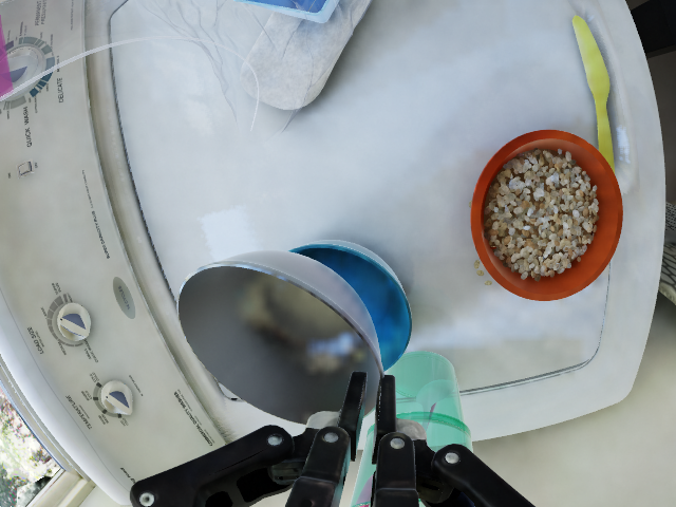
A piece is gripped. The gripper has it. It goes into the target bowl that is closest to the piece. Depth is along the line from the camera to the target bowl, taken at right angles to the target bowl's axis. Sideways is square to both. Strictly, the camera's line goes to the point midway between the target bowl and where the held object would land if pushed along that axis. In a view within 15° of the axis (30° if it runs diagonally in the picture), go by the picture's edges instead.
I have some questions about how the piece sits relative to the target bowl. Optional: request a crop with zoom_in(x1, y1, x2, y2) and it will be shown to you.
zoom_in(130, 130, 440, 440)
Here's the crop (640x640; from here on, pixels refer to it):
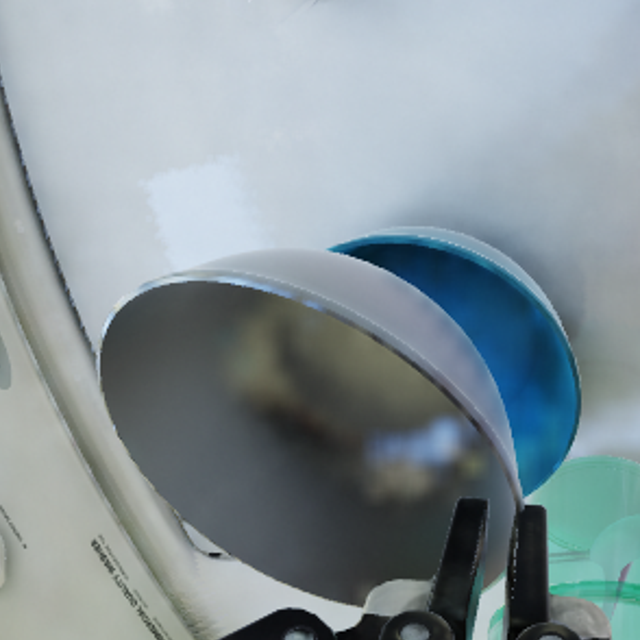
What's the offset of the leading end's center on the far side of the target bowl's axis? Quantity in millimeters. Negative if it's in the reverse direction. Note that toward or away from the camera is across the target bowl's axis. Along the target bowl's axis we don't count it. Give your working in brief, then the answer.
Leading end at [356, 363], target bowl at [411, 395]
Gap along the axis ≈ 11.0 mm
Pushed straight in, it lands at [367, 347]
Its miss has a component of 20.8 px toward the camera
Scale that way ≈ 2.53 px/mm
Offset = 20.8 / 2.53 = 8.2 mm
So: -8.2
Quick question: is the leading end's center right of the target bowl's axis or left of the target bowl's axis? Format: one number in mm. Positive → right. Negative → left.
-20.1
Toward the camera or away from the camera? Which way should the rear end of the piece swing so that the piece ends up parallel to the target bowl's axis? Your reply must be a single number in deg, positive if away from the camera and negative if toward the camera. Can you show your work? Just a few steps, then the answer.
If it were straight, the piece would be seen about 35° from end-on
It's seen about 44° from end-on
Its rear end leans 44 - 35 = 9° away from the camera, so its leading end points toward the camera
So: -9
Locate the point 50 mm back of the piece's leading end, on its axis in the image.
[283, 477]
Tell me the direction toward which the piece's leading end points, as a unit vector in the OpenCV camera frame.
[0.28, -0.45, 0.85]
